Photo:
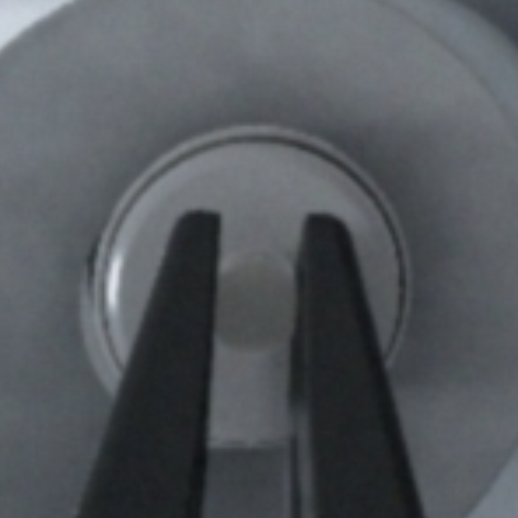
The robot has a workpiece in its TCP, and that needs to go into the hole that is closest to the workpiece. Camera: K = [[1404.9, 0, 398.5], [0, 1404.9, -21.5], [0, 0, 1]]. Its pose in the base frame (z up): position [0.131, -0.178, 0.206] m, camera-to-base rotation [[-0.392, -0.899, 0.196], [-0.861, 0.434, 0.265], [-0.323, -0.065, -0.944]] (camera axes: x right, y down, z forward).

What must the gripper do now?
Tilt the workpiece's tail end 3° to the right and 5° toward the bottom of the picture, pivoting on its leading end. Shift the workpiece 1.8 mm to the left and 4.0 mm toward the bottom of the picture. Then guide it straight in.

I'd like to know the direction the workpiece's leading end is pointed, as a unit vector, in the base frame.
[0.18, 0.39, -0.90]

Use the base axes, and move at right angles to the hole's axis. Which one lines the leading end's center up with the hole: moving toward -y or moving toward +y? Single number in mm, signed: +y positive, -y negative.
3.2

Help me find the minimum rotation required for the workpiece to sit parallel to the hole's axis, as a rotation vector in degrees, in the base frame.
[1, -6, -2]

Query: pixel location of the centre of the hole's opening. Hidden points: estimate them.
(231, 301)

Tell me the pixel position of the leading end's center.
(253, 279)

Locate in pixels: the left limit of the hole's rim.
(80, 307)

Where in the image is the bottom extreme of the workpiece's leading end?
(253, 434)

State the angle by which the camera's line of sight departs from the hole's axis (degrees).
15°

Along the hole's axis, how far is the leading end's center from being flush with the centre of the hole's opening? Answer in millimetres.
Unclear when looking along the axis: probably 0 to 15 mm. A look from the side would settle it.

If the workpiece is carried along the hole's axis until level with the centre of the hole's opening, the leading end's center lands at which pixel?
(248, 261)

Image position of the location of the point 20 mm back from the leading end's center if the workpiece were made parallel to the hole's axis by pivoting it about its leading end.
(268, 336)

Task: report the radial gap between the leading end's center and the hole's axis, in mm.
4.4 mm
